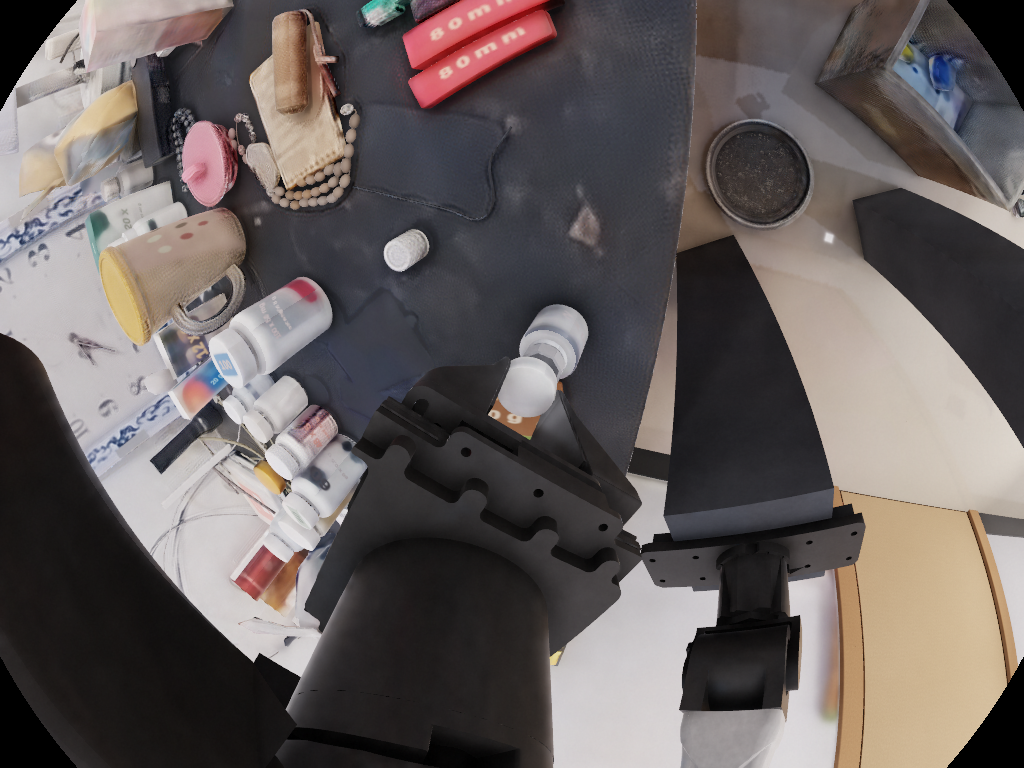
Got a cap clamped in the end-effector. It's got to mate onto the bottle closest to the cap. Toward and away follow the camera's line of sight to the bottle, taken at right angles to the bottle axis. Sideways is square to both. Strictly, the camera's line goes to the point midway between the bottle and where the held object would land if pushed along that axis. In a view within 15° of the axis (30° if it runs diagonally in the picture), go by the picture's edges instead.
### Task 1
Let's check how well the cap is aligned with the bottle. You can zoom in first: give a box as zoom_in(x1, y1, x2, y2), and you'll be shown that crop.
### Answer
zoom_in(490, 320, 590, 420)
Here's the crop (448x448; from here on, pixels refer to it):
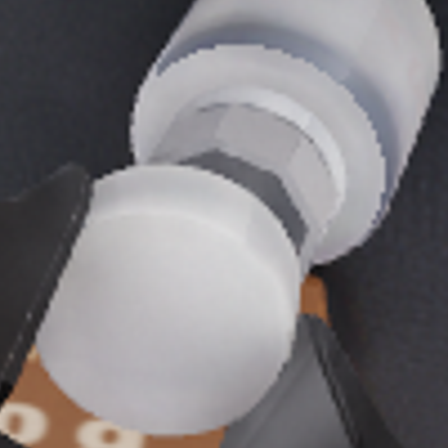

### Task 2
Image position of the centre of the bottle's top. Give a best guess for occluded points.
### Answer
(224, 222)

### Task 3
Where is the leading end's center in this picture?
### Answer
(173, 273)

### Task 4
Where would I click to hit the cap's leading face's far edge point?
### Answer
(124, 367)

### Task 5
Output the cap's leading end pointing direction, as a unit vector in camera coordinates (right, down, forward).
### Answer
[0.18, -0.51, 0.84]

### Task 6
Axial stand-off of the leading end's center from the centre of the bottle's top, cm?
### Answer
1.16 cm

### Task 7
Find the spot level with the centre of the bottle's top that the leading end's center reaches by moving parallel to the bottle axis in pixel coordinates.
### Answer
(207, 212)

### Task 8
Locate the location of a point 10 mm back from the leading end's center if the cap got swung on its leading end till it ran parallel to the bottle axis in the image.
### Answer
(141, 329)

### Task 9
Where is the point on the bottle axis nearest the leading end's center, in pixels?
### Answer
(191, 283)

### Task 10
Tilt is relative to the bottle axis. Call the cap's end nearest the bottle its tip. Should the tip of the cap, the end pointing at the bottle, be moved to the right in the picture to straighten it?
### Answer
Yes

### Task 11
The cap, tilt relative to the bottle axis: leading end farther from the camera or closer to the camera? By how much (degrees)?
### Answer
Farther, 9 degrees

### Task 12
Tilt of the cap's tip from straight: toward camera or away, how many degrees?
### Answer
Away, 9°
